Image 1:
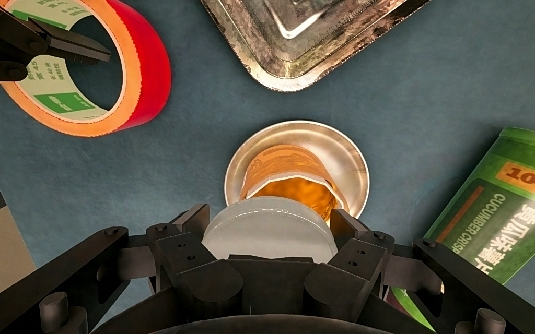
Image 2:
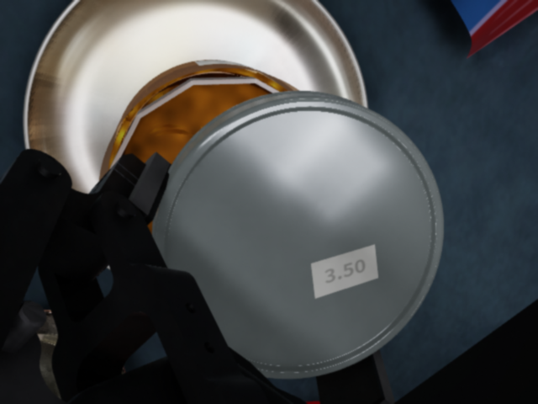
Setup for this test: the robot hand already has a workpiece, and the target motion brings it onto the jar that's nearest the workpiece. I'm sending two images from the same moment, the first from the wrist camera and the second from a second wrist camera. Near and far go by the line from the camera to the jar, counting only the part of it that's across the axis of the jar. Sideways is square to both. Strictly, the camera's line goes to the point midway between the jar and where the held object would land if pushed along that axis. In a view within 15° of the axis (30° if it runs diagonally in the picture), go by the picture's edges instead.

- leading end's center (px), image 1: (268, 253)
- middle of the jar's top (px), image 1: (292, 223)
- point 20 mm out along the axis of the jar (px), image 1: (295, 242)
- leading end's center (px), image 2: (295, 233)
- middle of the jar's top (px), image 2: (228, 196)
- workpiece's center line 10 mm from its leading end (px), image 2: (302, 244)
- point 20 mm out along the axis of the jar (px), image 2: (235, 214)
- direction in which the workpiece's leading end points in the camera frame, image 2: [-0.18, -0.26, 0.95]
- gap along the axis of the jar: 22 mm
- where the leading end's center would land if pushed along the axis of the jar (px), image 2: (281, 211)
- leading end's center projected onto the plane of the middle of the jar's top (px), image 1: (268, 231)
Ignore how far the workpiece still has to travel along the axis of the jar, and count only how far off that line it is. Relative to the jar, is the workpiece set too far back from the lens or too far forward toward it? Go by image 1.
Too far back from the lens, 5 mm.
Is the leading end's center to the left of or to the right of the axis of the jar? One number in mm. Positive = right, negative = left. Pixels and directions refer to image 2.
13
